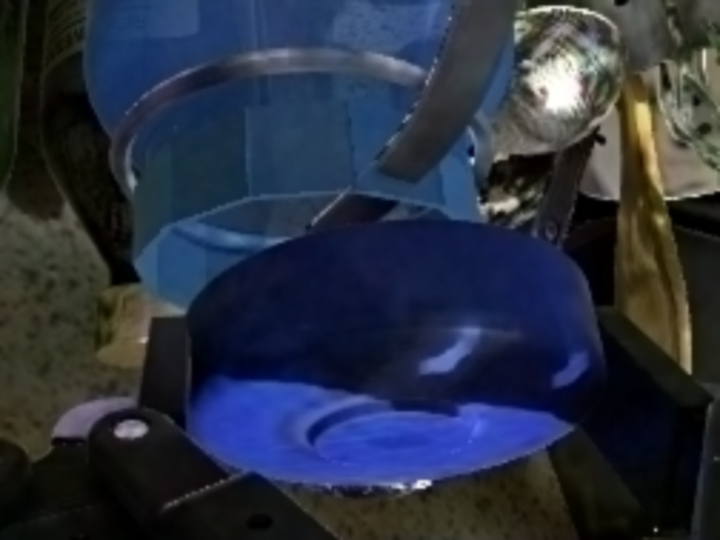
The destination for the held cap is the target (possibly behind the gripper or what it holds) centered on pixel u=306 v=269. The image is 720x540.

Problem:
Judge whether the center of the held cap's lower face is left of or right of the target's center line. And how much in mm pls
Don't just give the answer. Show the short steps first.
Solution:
Leading end at (382, 320), target at (306, 269)
Gap along the axis ≈ 11.6 mm
Pushed straight on, it lands at (375, 263)
Its miss has a component of 70.0 px right
Scale that way ≈ 5.22 px/mm
Offset = 70.0 / 5.22 = 13.4 mm
Final answer: 13.4 mm right

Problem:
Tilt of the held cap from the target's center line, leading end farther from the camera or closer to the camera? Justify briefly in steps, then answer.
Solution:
If it were straight, the held cap would be seen about 72° from end-on
It's seen about 63° from end-on
Its back end leans 72 - 63 = 9° closer to the camera, so its leading end points farther from the camera
Final answer: Farther

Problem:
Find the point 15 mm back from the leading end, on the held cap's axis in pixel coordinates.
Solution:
(392, 397)

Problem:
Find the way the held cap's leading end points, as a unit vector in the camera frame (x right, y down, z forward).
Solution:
[-0.03, -0.82, 0.57]

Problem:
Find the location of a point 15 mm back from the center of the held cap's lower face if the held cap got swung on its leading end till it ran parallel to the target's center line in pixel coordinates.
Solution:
(391, 401)
